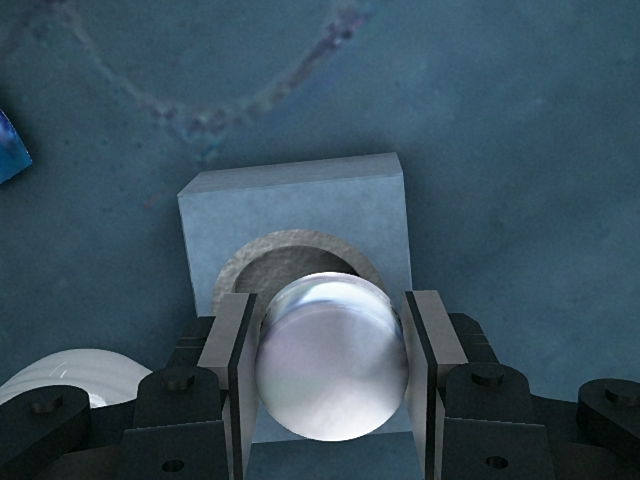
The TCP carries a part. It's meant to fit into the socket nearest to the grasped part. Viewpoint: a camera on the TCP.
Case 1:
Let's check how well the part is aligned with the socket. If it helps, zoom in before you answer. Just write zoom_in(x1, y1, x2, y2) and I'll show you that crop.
zoom_in(150, 110, 520, 480)
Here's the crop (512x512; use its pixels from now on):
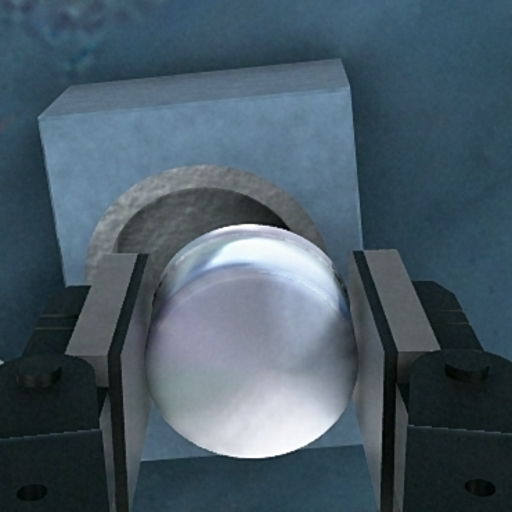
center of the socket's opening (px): (207, 281)
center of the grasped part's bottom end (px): (251, 310)
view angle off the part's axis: 25°
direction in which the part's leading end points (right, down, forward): [0.02, -0.31, 0.95]
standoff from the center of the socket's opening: 22.2 mm
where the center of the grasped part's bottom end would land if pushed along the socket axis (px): (254, 260)
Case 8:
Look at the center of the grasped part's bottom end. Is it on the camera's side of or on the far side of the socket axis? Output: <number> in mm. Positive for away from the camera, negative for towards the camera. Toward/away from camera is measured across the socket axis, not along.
-5.0
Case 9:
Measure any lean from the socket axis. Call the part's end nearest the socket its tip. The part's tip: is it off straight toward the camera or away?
Toward, by 2°.
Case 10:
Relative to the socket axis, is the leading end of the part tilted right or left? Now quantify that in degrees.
left, 1°
